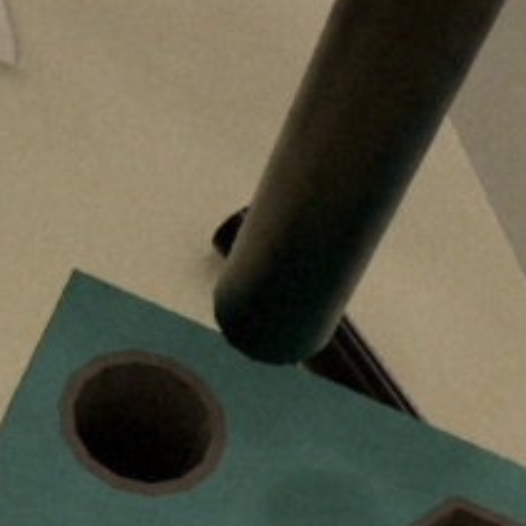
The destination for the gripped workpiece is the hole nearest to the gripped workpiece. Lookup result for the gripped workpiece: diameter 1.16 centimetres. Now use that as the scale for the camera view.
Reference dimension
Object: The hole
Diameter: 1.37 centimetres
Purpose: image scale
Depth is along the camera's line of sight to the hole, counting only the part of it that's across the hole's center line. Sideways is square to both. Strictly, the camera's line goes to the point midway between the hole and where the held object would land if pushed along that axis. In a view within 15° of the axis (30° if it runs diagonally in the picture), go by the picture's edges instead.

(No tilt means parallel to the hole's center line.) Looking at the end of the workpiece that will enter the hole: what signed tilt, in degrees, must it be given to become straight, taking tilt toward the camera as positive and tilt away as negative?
11.2°
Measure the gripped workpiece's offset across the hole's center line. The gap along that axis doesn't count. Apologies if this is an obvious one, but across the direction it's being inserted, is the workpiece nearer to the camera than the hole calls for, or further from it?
further
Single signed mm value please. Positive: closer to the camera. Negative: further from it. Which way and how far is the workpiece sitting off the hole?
-4
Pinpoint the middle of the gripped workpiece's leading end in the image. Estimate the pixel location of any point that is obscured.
[275, 307]
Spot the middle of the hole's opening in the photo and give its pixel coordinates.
[142, 422]
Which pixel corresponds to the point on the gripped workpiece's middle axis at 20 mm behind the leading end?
[320, 209]
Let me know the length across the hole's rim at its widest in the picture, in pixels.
142
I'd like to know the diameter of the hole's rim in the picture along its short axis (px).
116
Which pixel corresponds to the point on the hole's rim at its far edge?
[167, 369]
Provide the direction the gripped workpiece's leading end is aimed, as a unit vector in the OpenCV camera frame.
[-0.14, 0.32, 0.94]
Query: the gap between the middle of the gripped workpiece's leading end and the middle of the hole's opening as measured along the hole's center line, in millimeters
19
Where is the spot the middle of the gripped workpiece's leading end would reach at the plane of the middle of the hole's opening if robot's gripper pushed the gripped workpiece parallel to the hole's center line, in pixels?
[221, 420]
